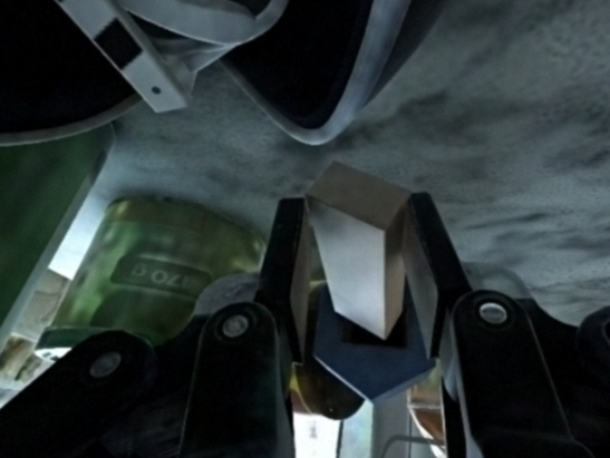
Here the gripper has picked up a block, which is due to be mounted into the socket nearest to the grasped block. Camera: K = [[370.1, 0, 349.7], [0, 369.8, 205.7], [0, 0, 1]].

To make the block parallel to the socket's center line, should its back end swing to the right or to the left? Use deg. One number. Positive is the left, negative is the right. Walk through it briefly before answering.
Leading end at [368, 310]
50 mm back along its center line: [362, 245]
If it were straight, that would be at [360, 265]
The difference has a component of 2.4 px to the right
At about 3.26 px/mm, that's 2.4 / 3.26 = 0.7 mm
Its back end leans asin(0.7 / 50) = 1° that way, so its leading end points to the left
Final answer: 1
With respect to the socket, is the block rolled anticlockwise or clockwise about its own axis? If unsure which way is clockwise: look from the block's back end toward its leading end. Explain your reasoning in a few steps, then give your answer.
Across its leading end, its midline runs from [343, 296] to [394, 325]
Matched to the socket, that would run from [339, 308] to [397, 312]
So it's rolled about 26° clockwise
Final answer: clockwise
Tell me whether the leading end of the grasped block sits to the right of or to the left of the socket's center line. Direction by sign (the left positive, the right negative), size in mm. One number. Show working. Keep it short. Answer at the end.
Leading end at [368, 310], socket at [375, 323]
Gap along the axis ≈ 9.5 mm
Pushed straight in, it lands at [369, 316]
Its miss has a component of 5.8 px to the left
Scale that way ≈ 2.29 px/mm
Offset = 5.8 / 2.29 = 2.5 mm
Final answer: 2.5
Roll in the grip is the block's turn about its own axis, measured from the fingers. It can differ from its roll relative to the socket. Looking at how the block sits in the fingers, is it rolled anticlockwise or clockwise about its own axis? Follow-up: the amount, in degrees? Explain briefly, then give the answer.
Across its leading end, its midline runs from [343, 296] to [394, 325]
Square in the fingers, that would run from [338, 312] to [397, 308]
So it's rolled about 35° clockwise
Final answer: clockwise, 35 deg
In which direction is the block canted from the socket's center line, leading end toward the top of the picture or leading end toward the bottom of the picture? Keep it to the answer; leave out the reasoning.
down
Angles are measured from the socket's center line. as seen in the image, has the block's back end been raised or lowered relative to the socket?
it's been raised.
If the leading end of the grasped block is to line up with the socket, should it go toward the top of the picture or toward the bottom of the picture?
down
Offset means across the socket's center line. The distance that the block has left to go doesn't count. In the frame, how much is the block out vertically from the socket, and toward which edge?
3.1 mm, toward the top edge
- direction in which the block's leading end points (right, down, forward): [0.07, 0.63, 0.77]
